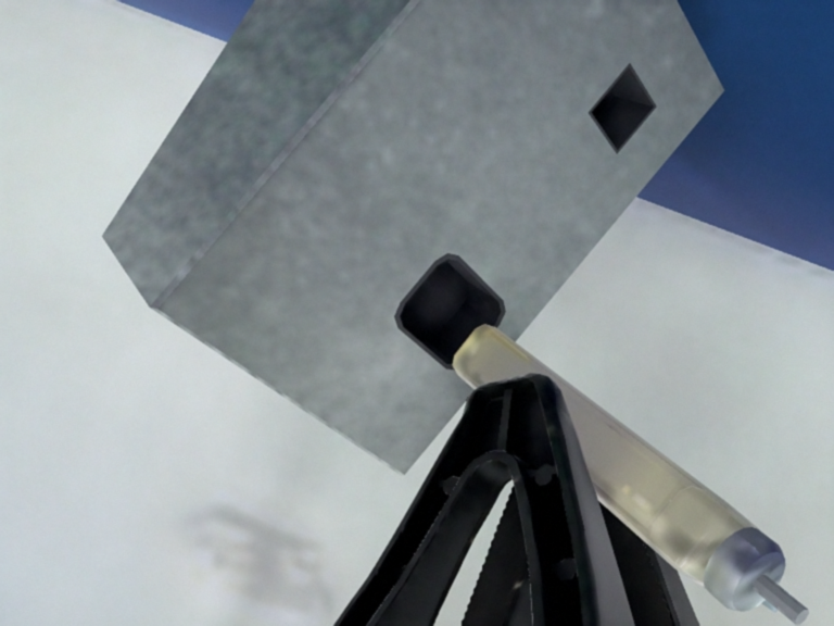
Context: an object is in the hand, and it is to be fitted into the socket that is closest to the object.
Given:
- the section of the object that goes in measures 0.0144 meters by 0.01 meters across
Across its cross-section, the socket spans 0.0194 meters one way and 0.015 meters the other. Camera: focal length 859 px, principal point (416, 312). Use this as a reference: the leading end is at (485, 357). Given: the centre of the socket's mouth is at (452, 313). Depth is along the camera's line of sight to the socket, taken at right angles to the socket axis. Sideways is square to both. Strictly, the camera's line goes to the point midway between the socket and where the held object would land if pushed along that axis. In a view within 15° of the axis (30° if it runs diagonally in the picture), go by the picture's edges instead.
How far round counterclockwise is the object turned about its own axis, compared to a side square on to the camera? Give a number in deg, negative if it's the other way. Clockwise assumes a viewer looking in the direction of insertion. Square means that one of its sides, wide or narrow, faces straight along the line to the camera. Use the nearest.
1.5
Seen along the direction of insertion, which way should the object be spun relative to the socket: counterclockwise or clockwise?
It should be spun clockwise.
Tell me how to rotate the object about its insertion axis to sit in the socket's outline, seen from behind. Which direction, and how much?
Clockwise, 3.5 degrees
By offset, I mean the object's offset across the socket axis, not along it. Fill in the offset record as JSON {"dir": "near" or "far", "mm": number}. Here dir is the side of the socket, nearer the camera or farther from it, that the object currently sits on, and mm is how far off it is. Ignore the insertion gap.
{"dir": "far", "mm": 2.1}
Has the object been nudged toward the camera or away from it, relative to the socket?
Away from it
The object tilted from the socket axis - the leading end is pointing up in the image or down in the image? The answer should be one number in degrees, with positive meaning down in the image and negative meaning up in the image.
-1.5
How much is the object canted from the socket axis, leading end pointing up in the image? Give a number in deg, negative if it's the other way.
1.5
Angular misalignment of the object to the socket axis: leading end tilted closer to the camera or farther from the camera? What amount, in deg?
Farther, 0.8 degrees
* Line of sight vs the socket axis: 40.8 degrees
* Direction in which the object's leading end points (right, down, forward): [-0.47, -0.40, 0.79]
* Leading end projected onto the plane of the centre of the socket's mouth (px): (450, 331)
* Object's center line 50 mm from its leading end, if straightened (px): (708, 526)
